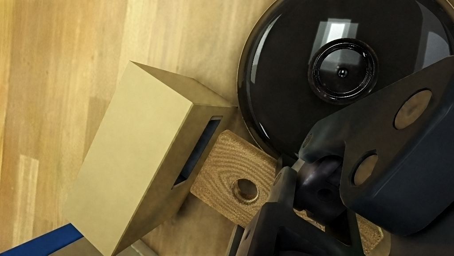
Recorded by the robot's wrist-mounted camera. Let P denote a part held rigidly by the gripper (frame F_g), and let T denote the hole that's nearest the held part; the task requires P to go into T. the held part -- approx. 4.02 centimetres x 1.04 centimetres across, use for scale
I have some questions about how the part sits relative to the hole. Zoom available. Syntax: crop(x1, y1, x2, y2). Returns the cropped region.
crop(120, 30, 320, 230)
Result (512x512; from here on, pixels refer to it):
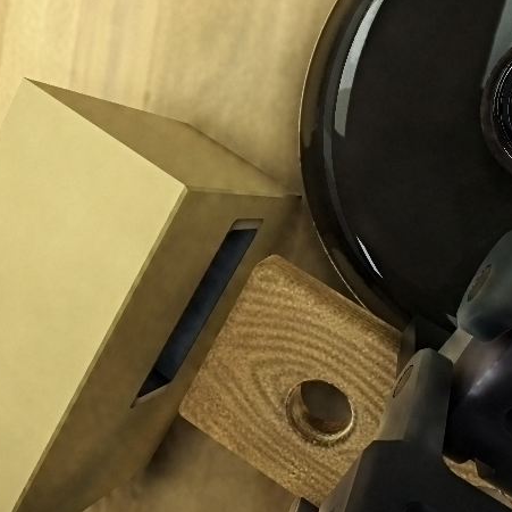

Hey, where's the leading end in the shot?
(223, 332)

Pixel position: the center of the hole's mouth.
(197, 312)

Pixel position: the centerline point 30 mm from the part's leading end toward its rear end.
(342, 411)

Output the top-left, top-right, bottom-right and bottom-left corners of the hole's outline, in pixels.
(230, 229), (258, 228), (170, 382), (135, 399)

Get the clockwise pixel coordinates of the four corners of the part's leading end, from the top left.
(257, 260), (273, 250), (194, 394), (174, 413)

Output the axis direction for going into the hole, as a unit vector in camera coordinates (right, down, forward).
[-0.80, -0.54, 0.26]

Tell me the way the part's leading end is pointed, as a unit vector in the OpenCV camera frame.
[-0.84, -0.52, 0.17]

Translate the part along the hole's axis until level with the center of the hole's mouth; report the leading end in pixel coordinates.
(184, 304)

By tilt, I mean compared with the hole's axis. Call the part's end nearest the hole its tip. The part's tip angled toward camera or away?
toward

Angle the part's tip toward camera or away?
away

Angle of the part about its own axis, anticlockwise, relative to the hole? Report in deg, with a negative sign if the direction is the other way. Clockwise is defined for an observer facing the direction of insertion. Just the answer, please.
6

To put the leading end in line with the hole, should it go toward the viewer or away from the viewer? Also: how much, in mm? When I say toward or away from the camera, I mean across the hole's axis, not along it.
away, 11 mm

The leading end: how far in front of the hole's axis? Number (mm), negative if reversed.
11

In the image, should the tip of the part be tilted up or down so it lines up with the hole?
up

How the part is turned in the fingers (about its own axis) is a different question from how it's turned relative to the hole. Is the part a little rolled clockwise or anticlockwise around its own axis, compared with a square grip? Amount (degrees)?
anticlockwise, 5°

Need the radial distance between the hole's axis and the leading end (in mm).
11 mm
